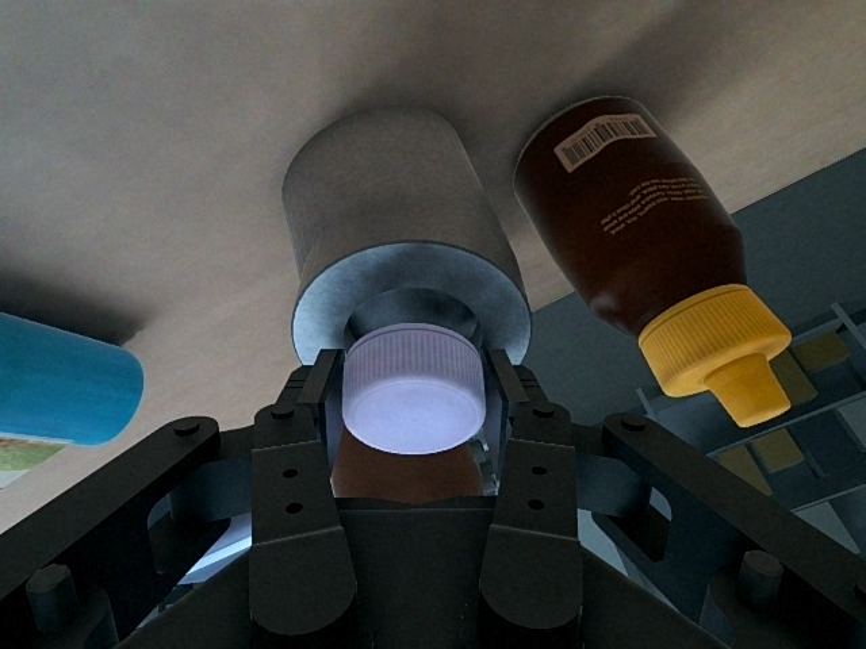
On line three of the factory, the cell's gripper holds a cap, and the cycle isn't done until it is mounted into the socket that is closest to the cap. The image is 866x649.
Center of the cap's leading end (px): (413, 367)
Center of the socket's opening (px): (413, 341)
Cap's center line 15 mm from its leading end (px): (413, 408)
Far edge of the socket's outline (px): (413, 387)
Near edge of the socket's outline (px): (412, 287)
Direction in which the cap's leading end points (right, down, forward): [-0.03, -0.73, 0.69]
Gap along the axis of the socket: 6 mm
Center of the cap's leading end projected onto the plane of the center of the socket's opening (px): (412, 352)

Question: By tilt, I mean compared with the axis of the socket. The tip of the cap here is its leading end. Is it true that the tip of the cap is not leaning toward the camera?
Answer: No

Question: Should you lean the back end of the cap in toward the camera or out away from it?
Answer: toward

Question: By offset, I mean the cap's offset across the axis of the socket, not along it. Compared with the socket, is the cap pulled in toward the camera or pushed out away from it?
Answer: Pushed out

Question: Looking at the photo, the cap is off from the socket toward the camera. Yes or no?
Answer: No

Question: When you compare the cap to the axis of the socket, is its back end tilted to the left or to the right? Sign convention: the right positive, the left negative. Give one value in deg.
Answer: -1

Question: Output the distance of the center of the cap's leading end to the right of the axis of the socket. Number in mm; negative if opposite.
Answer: 0

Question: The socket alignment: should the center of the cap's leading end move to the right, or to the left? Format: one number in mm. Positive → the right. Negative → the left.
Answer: 0
